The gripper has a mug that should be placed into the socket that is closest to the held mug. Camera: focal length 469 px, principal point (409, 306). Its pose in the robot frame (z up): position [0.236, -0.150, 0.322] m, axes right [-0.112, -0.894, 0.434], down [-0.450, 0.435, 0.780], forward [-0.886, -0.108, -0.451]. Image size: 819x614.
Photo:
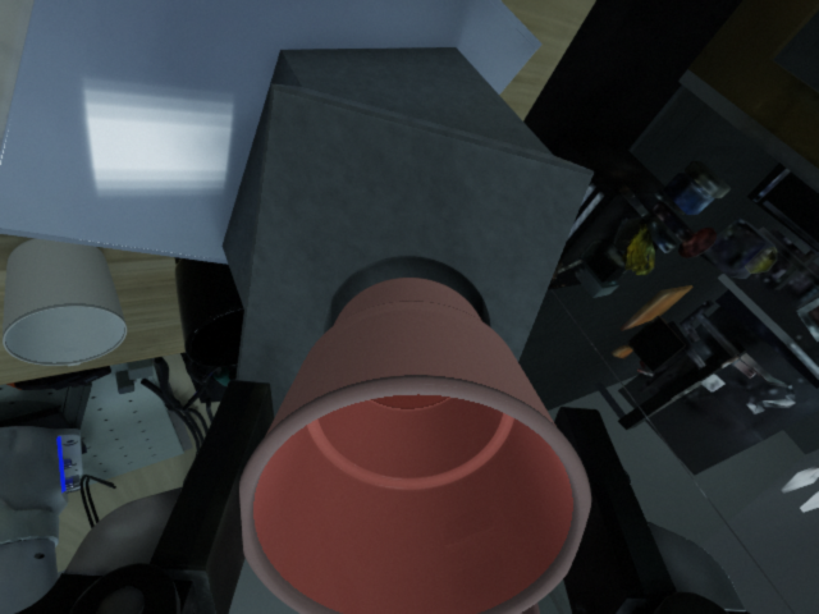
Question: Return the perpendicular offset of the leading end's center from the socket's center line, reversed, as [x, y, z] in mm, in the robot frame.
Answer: [2.1, -0.7, -1.6]
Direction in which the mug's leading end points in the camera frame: [-0.02, -0.41, 0.91]
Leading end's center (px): (408, 347)
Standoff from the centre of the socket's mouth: 3 mm
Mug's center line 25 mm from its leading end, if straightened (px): (409, 395)
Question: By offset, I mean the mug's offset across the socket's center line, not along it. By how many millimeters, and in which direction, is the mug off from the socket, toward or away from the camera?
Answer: 3 mm away from the camera
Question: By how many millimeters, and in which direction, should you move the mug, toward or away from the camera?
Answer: 3 mm toward the camera
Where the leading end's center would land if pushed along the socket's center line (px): (408, 343)
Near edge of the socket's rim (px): (406, 256)
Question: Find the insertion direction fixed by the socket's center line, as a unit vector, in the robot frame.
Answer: [-0.62, -0.27, -0.73]
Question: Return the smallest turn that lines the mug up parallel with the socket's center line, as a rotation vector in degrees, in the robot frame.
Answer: [0, 0, 0]
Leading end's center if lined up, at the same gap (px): (407, 340)
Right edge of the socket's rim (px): (490, 334)
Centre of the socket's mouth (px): (407, 335)
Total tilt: 1°
